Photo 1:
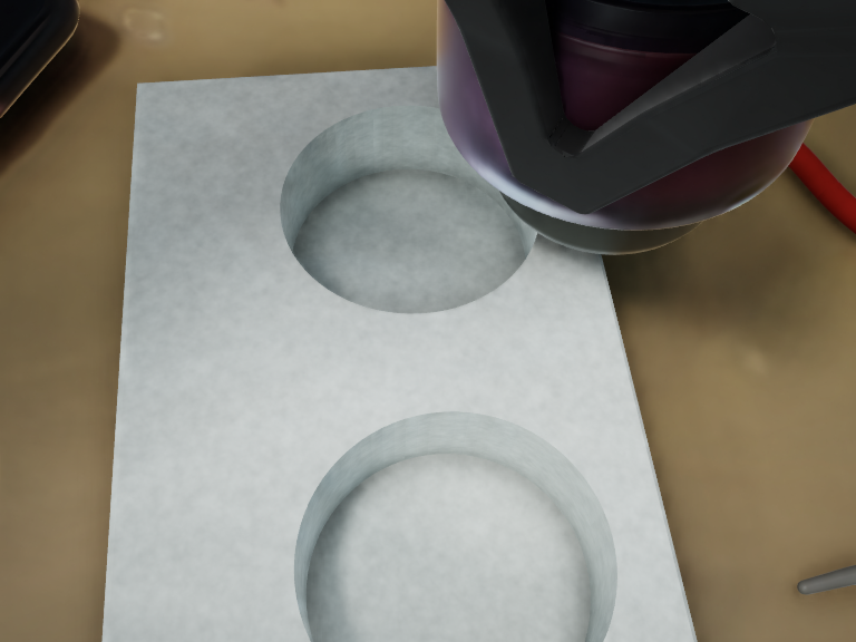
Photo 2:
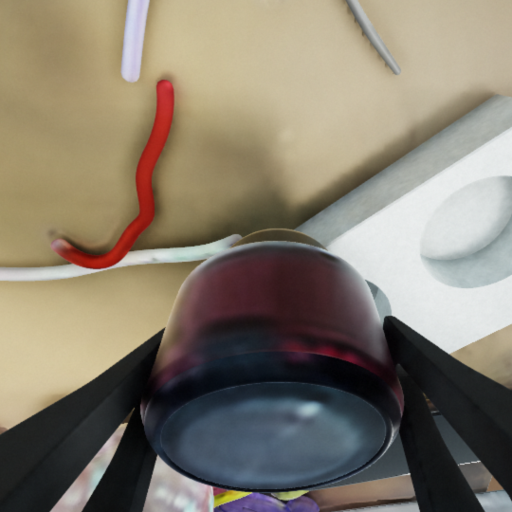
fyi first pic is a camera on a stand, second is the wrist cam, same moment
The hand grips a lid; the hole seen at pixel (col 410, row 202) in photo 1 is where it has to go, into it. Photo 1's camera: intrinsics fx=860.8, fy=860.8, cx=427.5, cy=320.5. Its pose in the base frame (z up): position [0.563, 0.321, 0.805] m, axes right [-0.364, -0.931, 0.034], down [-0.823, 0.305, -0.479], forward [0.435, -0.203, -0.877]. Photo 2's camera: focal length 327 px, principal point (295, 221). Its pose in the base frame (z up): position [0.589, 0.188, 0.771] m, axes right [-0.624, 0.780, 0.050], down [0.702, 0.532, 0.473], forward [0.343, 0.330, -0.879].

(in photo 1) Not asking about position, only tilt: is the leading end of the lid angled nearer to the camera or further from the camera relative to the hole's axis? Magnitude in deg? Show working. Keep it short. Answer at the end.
If it were straight, the lid would be seen about 41° from end-on
It's seen about 42° from end-on
Its tail end leans 42 - 41 = 1° further from the camera, so its leading end points nearer to the camera
Answer: nearer, 1°
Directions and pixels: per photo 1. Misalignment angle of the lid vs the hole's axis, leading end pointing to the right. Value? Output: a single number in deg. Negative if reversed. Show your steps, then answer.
Leading end at (604, 171)
30 mm back along its center line: (628, 63)
If it were straight, that would be at (639, 68)
The difference has a component of 11.7 px to the left
At about 5.49 px/mm, that's 11.7 / 5.49 = 2.1 mm
Its tail end leans asin(2.1 / 30) = 4° that way, so its leading end points to the right
Answer: 4
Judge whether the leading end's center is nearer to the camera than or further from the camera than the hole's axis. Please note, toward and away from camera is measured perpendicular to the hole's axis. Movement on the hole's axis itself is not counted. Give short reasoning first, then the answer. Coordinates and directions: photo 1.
Photo 1: leading end at (604, 171), hole at (410, 202)
Photo 2: leading end at (278, 272), hole at (335, 320)
Let g be the gap along the axis, d the offset away from photo 1's camera, and s the offset to the right in photo 1
s ≈ 39.3 mm
In photo 1 it looks 7.8 mm out along the axis: 0.59 g + 0.79 d - 0.14 s = 7.8
In photo 2 it looks -18.8 mm across the axis (right is positive): -0.99 d - 0.12 s = -18.8
Solving: g = 3.5 mm, d = 14.2 mm
Answer: further
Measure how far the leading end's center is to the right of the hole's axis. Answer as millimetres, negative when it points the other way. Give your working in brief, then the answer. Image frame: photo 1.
Leading end at (604, 171), hole at (410, 202)
Gap along the axis ≈ 3.8 mm
Pushed straight in, it lands at (600, 182)
Its miss has a component of 182.9 px to the right
Scale that way ≈ 4.65 px/mm
Offset = 182.9 / 4.65 = 39.3 mm
Answer: 39.3
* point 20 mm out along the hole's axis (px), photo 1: (412, 139)
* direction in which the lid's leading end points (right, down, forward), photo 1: [0.03, 0.52, 0.86]
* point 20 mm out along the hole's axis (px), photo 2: (342, 355)
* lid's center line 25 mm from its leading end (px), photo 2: (278, 319)
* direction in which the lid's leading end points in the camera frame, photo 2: [-0.04, -0.54, 0.84]
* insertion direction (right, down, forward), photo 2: [-0.05, -0.47, 0.88]
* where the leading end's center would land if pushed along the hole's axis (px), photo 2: (278, 267)
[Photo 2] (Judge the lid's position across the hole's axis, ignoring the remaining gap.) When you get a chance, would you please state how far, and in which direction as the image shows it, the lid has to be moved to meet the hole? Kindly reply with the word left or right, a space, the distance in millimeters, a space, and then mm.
right 22.3 mm
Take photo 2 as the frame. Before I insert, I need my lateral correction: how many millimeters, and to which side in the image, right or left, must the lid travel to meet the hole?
22.3 mm, right
